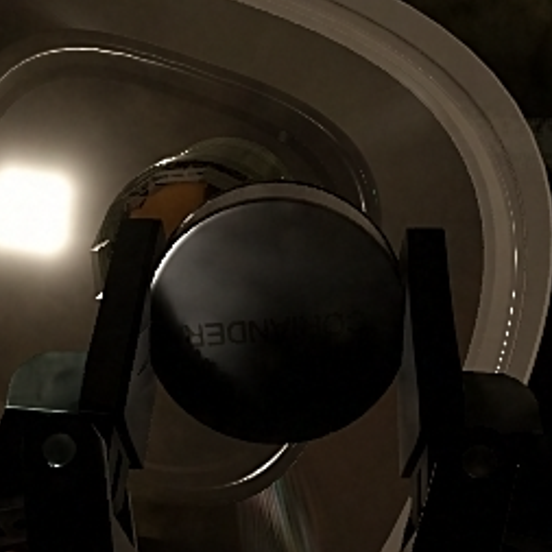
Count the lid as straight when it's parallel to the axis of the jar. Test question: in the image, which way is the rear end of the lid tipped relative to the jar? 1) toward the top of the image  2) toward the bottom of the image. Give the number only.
2
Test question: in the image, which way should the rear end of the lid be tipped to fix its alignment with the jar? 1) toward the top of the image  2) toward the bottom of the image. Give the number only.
1
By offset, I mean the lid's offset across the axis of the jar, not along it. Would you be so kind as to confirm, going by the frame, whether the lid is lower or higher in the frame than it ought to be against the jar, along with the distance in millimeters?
Lower, 3.7 mm
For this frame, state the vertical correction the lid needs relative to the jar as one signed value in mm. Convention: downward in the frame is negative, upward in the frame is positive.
+3.7 mm
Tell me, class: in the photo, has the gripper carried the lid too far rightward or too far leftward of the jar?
It has carried it too far rightward.
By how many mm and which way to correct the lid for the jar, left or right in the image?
17.4 mm left
